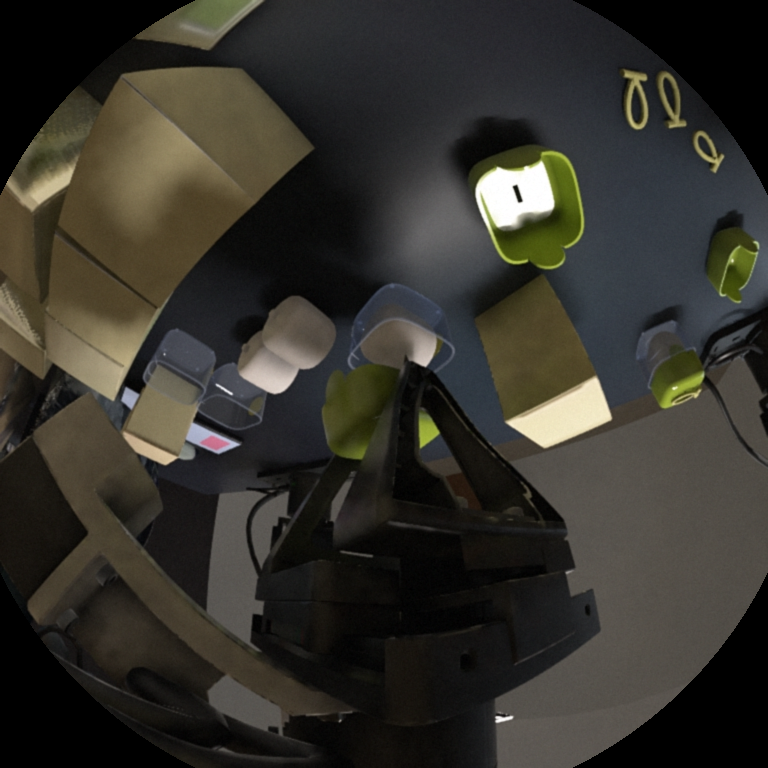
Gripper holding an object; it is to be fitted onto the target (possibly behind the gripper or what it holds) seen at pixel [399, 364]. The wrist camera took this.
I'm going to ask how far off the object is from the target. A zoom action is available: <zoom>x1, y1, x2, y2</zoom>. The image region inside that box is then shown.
<zoom>250, 290, 430, 470</zoom>
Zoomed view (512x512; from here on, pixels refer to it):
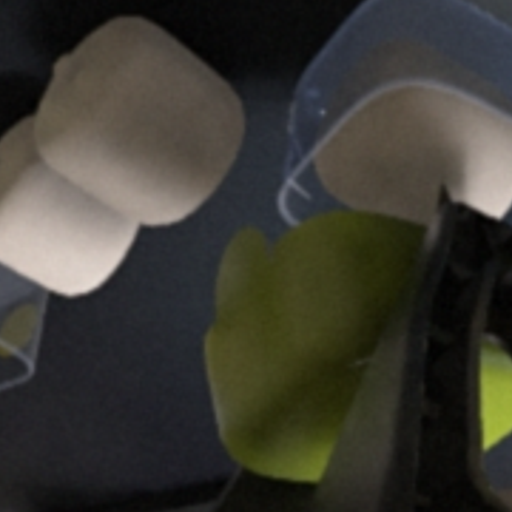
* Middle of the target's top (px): (424, 211)
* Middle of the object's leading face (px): (357, 269)
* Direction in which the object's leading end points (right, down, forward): [-0.20, -0.77, 0.60]
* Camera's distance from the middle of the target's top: 14.8 cm
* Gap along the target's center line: 14.4 mm
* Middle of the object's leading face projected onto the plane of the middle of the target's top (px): (358, 201)
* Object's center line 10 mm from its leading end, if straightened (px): (356, 321)
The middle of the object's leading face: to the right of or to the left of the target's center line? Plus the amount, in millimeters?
11.4 mm left
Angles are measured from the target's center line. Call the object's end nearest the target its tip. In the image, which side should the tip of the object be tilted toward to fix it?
Right
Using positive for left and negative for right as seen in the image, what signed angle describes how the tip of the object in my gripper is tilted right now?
12°
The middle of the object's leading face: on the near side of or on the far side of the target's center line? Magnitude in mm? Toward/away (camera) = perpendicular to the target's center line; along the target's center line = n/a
3.3 mm to the near side
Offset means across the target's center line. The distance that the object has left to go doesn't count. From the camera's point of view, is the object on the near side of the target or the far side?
The near side.
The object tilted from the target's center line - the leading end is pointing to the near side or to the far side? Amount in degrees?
3° to the far side
